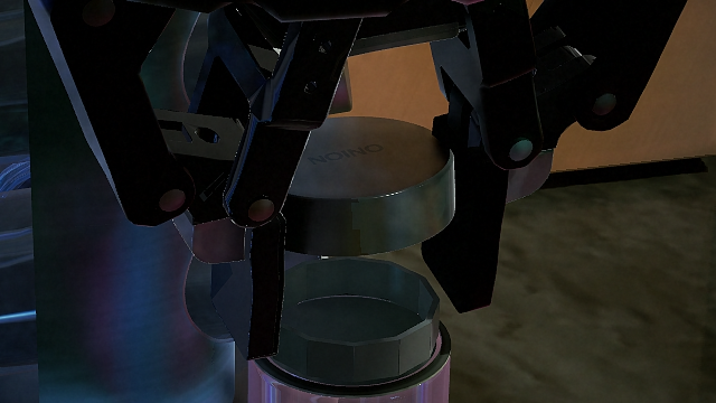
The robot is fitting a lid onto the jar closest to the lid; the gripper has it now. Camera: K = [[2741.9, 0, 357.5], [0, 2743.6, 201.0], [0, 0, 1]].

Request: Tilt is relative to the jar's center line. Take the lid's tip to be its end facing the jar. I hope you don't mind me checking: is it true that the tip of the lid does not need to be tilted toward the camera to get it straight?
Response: Yes
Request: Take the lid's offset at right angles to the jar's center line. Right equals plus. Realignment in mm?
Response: 0.7 mm
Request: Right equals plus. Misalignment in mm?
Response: -0.7 mm
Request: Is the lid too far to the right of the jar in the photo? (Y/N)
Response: N
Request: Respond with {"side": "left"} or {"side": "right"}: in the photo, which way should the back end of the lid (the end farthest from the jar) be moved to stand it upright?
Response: {"side": "right"}
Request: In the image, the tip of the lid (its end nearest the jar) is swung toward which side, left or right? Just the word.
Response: right
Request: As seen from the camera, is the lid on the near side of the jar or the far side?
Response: near
